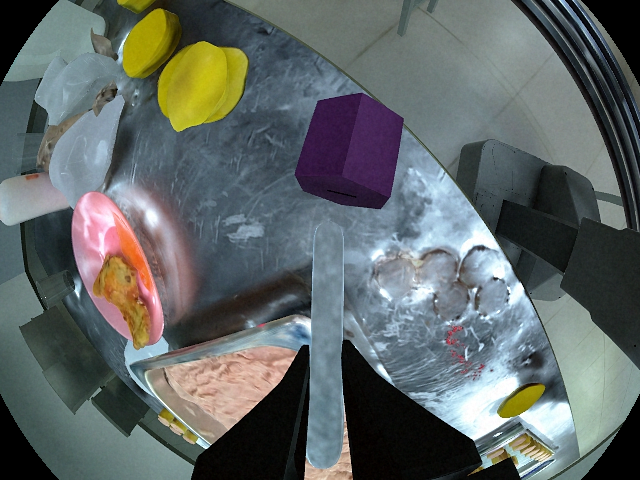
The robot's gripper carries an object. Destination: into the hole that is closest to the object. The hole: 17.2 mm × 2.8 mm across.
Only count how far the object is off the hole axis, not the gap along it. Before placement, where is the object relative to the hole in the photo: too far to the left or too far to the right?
It's too far to the left.
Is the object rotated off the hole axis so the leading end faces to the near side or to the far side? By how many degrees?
Far side, 14.8°
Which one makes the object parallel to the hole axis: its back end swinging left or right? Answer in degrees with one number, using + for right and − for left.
-12.6
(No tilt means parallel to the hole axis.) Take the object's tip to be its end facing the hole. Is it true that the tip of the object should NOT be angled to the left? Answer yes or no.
yes
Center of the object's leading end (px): [328, 221]
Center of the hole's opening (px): [341, 193]
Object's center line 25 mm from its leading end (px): [328, 267]
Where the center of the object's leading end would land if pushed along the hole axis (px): [336, 191]
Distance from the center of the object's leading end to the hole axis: 4 mm
